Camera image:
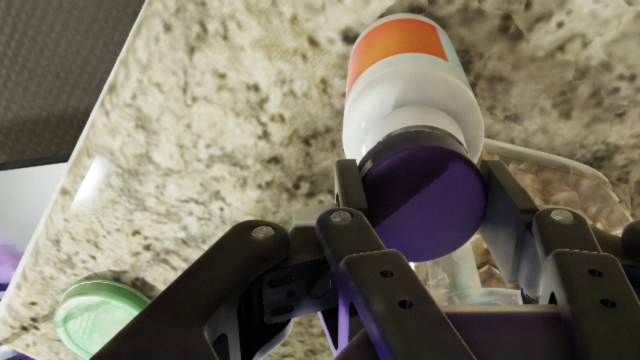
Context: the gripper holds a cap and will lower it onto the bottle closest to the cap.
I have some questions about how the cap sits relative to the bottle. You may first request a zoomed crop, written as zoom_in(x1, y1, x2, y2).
zoom_in(320, 100, 520, 300)
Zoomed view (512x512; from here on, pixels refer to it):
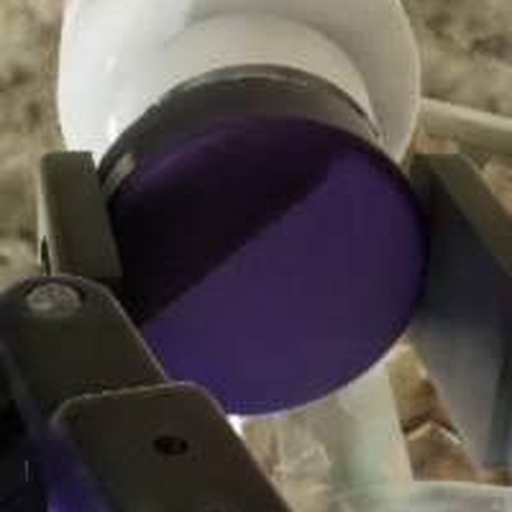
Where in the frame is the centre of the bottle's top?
(249, 185)
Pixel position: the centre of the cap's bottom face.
(236, 222)
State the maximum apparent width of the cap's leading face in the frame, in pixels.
322
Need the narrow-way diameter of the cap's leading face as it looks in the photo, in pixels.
273
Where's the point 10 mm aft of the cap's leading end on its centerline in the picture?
(254, 262)
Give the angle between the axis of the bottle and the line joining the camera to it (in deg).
31
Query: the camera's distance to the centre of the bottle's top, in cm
17.7 cm
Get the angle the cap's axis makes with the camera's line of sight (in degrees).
31
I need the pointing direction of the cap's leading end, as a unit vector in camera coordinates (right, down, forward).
[-0.05, -0.46, 0.89]
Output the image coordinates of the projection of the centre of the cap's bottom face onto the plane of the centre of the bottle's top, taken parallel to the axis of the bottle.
(234, 206)
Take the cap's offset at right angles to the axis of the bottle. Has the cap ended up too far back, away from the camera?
Yes
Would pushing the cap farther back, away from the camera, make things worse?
Yes
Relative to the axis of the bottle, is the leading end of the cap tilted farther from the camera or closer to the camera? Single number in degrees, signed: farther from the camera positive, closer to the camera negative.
+3
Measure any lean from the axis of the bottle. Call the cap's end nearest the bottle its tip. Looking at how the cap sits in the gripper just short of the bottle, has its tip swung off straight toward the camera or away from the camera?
Its tip has swung 3° away from the camera.
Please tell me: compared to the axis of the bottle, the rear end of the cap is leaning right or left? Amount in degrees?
8 degrees right
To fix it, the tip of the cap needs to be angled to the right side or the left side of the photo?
It needs to be angled to the right side.
